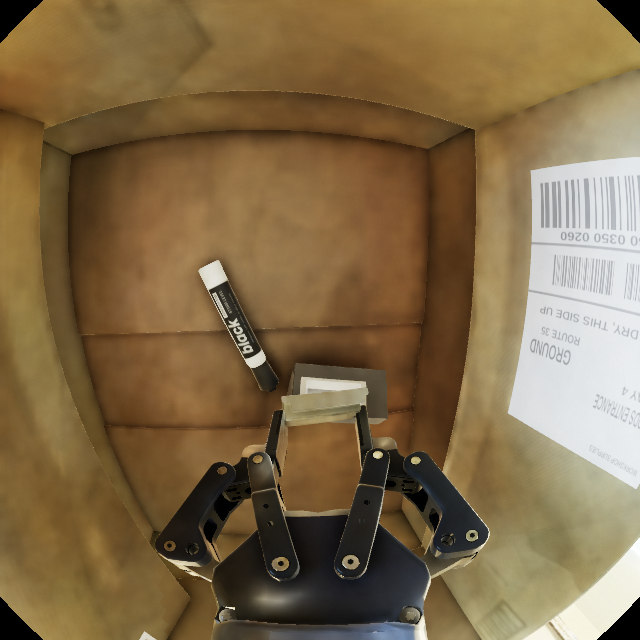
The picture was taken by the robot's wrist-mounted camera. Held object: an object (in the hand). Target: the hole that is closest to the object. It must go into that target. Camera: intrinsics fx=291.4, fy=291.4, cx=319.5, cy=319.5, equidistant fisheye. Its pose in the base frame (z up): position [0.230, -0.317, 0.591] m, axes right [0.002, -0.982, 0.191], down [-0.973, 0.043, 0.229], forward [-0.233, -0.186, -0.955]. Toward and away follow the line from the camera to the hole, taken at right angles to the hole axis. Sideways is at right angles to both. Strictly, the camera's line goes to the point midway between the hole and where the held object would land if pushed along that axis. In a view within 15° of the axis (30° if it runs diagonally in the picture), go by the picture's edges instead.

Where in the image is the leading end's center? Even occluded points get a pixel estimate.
(316, 408)
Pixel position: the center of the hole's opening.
(333, 394)
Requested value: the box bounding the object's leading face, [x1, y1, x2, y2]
[281, 389, 350, 426]
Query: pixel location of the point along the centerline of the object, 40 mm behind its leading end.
(328, 411)
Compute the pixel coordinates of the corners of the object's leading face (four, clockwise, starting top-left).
(281, 396), (347, 389), (350, 418), (284, 426)
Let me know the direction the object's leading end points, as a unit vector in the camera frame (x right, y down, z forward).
[-0.17, 0.26, 0.95]
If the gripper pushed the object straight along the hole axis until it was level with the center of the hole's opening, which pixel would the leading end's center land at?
(311, 418)
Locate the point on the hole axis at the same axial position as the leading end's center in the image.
(342, 379)
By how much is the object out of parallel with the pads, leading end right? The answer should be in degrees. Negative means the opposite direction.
-13
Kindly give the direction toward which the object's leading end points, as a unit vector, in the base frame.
[-0.47, 0.00, -0.88]
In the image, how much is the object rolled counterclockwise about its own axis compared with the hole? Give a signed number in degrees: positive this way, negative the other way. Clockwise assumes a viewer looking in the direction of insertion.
11
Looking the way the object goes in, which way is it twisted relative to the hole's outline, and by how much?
Counterclockwise, 11°
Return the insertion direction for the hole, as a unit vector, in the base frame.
[-0.69, -0.02, -0.73]
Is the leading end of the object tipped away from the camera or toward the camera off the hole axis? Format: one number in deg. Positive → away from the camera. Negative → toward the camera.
12
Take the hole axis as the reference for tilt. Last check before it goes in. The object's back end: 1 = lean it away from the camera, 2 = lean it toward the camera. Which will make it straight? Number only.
1
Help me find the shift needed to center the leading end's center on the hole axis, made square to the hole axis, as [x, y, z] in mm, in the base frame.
[13.0, -19.9, -11.7]
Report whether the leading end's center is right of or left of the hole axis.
left
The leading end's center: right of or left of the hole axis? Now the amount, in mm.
left, 6 mm
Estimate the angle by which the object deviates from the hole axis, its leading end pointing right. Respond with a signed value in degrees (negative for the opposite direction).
-10
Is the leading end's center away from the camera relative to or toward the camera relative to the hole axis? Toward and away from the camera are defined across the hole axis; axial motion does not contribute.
toward
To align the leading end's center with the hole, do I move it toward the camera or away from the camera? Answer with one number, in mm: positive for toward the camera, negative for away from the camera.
-26
